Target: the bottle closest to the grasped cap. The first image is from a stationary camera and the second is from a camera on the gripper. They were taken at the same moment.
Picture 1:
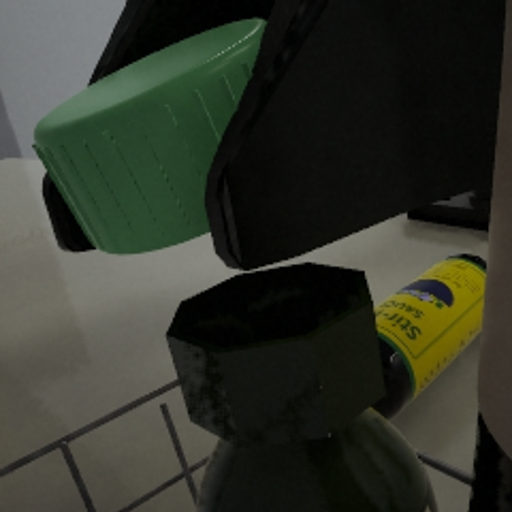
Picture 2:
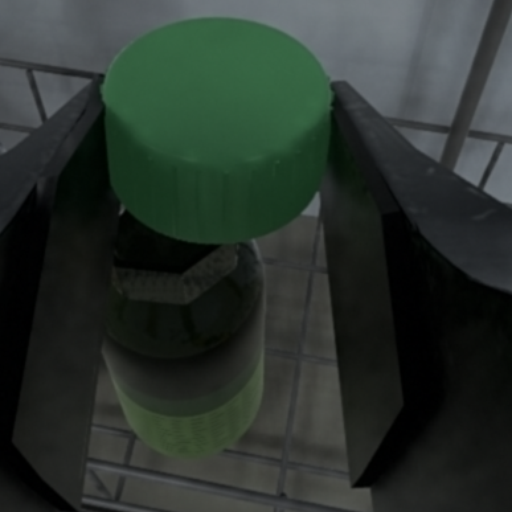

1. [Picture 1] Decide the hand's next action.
Swing the grasped cap's rear end 11 degrees right and 8 degrees away from the camera, pivoting on its bottom. Shift the grasped cap 6 mm right and 9 mm toward the camera. Then push it straight on.
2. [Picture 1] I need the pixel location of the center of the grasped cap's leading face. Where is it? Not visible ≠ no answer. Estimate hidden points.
(201, 187)
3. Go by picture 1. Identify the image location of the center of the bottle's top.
(267, 300)
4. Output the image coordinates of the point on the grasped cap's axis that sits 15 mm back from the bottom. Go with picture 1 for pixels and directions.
(156, 91)
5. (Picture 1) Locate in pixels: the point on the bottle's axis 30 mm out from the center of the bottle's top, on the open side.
(223, 88)
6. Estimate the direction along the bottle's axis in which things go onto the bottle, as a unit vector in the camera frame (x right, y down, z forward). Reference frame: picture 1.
[0.20, 0.90, 0.38]
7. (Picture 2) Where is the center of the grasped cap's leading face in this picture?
(216, 160)
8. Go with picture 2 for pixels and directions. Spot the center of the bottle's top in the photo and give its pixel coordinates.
(163, 197)
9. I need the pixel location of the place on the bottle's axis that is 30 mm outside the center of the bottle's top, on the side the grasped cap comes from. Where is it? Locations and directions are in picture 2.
(146, 107)
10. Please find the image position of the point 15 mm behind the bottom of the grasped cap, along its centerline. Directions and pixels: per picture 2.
(217, 93)
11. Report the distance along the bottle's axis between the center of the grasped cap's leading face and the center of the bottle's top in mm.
16 mm
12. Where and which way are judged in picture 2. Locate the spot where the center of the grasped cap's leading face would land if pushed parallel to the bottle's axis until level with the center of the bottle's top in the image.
(219, 205)
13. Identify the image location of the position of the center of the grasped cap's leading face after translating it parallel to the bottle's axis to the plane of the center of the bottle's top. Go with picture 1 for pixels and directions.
(225, 288)
